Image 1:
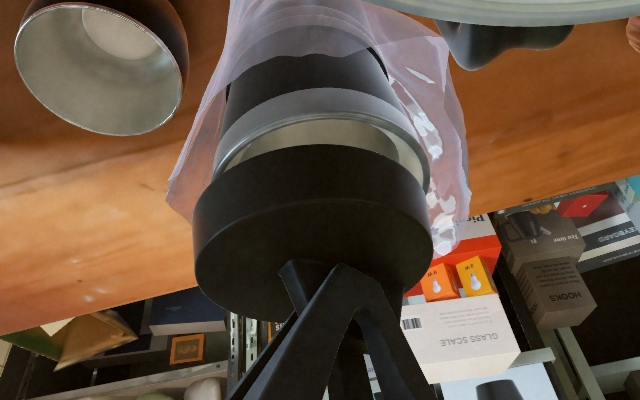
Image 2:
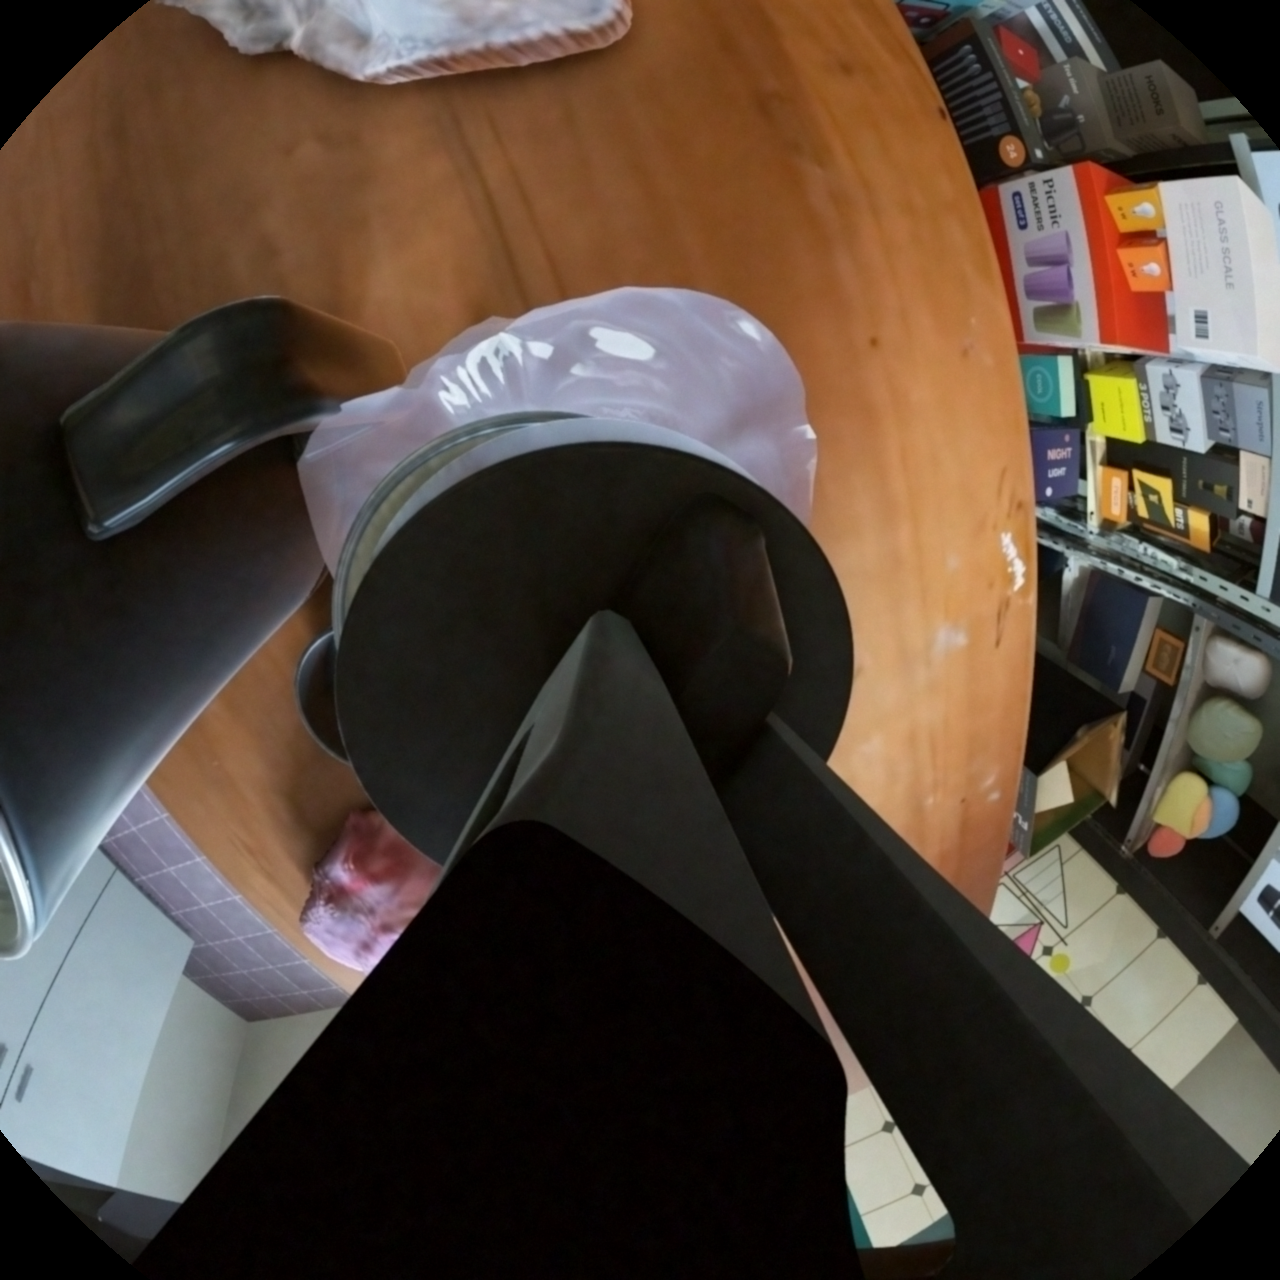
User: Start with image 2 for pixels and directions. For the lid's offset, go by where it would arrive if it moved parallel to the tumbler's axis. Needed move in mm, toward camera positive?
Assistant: 4.4 mm
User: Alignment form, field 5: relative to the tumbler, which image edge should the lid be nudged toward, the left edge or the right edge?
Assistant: Left edge
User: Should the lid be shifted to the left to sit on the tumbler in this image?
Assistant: Yes
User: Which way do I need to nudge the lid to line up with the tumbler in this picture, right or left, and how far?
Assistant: Left, 7.2 mm
